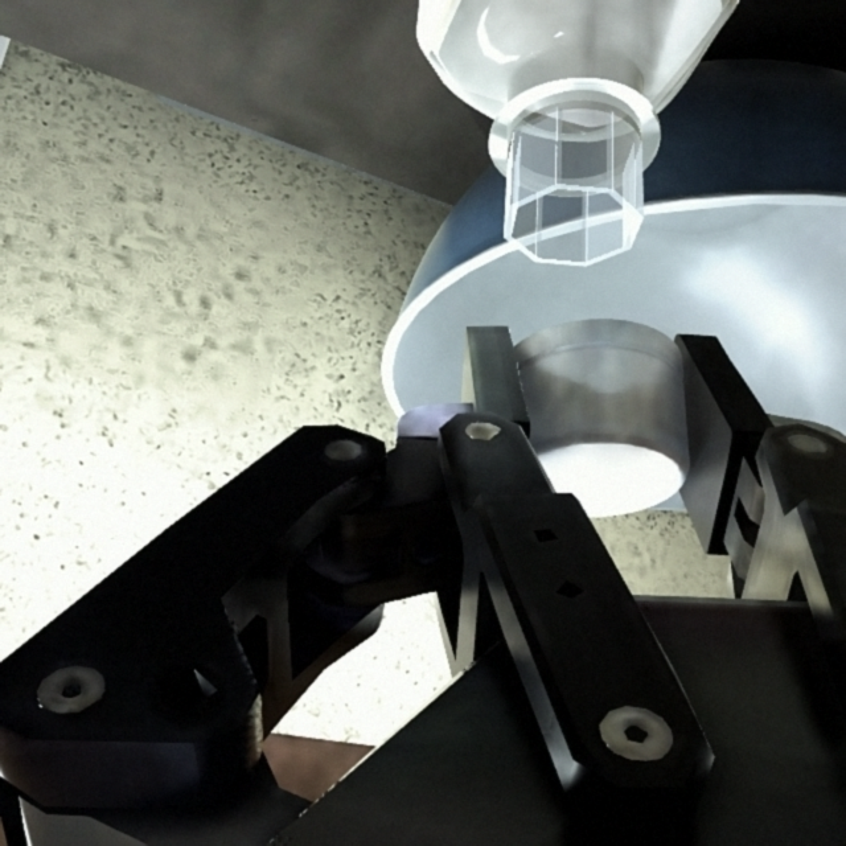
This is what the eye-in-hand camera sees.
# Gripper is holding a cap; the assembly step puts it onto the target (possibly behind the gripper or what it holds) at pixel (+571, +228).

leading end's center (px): x=589, y=370
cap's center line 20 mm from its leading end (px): x=596, y=472
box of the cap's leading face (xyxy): [498, 317, 682, 415]
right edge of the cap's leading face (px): x=682, y=366
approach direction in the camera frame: [0.08, -0.91, 0.41]
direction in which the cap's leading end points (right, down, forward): [0.03, -0.87, 0.50]
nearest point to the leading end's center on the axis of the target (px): x=568, y=370
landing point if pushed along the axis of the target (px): x=590, y=227
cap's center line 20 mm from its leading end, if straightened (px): x=588, y=477
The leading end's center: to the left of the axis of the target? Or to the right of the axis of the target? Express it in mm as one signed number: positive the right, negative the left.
4
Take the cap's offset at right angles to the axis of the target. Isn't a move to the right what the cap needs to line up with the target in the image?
No
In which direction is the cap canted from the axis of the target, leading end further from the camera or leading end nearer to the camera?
further
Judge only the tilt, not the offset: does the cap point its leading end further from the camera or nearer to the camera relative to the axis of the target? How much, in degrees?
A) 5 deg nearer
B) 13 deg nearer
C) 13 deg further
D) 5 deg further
D
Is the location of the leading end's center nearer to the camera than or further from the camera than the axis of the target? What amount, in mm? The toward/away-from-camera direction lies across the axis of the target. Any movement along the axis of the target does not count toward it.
0 mm
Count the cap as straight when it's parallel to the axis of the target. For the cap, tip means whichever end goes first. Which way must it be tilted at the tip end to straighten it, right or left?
right
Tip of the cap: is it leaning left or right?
Left.
